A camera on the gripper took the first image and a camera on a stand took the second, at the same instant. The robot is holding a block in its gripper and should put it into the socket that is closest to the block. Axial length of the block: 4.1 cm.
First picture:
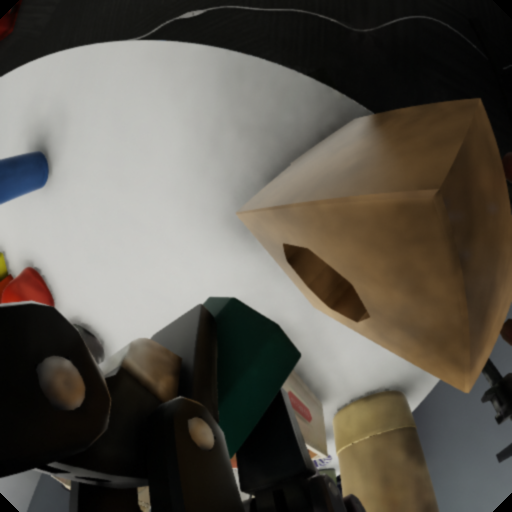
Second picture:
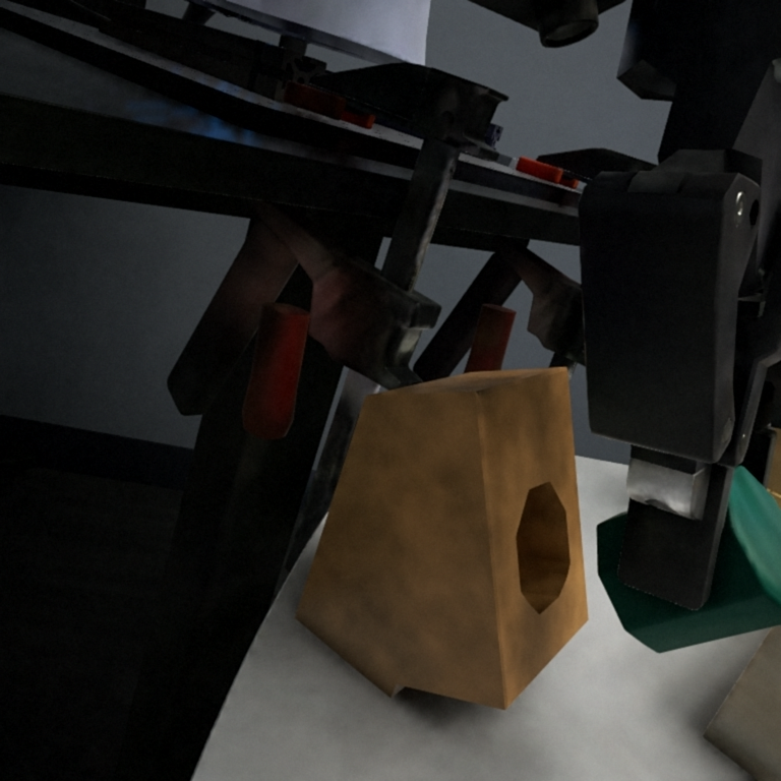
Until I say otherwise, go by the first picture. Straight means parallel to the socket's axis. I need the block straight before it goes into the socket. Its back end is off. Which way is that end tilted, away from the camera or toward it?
Toward the camera.
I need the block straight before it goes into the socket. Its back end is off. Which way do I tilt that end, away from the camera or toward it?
Away from the camera.
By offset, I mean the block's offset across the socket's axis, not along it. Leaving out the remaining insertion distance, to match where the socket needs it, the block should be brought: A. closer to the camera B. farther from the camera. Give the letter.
A
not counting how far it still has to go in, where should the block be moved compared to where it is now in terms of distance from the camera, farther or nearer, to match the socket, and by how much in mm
nearer, 4.1 mm
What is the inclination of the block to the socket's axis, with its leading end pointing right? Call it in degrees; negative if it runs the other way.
-9
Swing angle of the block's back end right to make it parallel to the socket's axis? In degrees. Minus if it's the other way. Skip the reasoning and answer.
-9
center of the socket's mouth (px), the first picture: x=324, y=286
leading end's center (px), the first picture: x=255, y=332
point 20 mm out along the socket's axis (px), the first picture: x=285, y=327
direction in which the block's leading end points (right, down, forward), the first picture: [0.56, -0.62, 0.55]
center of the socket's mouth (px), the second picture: x=545, y=545
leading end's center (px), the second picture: x=635, y=580
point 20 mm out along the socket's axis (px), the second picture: x=607, y=551
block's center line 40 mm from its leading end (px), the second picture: x=768, y=539
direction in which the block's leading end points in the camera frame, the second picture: [-0.66, 0.43, 0.62]
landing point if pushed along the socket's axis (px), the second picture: x=543, y=570
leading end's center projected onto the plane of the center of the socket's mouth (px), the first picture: x=310, y=277
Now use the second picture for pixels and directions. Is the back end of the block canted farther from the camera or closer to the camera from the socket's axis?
closer
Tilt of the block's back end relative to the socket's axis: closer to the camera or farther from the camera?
closer
